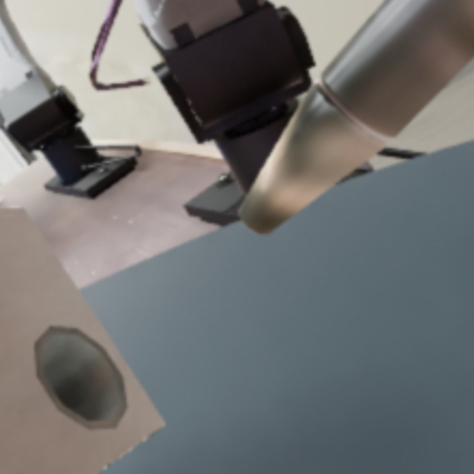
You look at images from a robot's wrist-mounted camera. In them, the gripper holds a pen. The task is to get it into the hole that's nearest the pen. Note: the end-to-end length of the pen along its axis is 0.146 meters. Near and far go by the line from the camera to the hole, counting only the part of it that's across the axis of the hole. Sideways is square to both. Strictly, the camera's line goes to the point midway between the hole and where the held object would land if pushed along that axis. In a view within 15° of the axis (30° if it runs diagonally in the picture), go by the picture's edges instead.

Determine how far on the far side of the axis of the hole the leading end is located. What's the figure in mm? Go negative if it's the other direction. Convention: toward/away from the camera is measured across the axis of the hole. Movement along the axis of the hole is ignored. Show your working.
Leading end at (252, 223), hole at (82, 376)
Gap along the axis ≈ 30.0 mm
Pushed straight in, it lands at (78, 355)
Its miss has a component of 9.7 px away from the camera
Scale that way ≈ 4.45 px/mm
Offset = 9.7 / 4.45 = 2.2 mm
So: 2.2
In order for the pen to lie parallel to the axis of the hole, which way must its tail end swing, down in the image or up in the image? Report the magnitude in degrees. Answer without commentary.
Down, 11°
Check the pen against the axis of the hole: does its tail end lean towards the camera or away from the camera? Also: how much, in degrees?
Towards, 11°
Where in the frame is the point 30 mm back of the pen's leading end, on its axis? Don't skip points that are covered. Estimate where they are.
(435, 21)
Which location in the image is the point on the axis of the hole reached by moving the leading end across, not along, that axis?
(262, 245)
